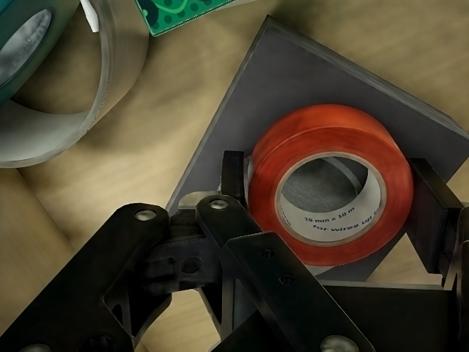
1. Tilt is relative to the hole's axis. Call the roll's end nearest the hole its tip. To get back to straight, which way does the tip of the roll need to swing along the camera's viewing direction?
Away from the camera
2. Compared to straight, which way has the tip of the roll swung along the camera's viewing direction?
Toward the camera
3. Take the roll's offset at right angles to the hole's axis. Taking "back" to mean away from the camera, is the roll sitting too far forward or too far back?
too far forward
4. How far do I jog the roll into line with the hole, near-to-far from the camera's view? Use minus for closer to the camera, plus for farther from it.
+17.9 mm
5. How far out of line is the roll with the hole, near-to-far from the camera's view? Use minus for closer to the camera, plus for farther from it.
-17.9 mm
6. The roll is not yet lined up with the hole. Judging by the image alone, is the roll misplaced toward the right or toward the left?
Toward the right
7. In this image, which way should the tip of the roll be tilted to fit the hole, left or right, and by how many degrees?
Right, 2 degrees
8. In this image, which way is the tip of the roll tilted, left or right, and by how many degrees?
Left, 2 degrees
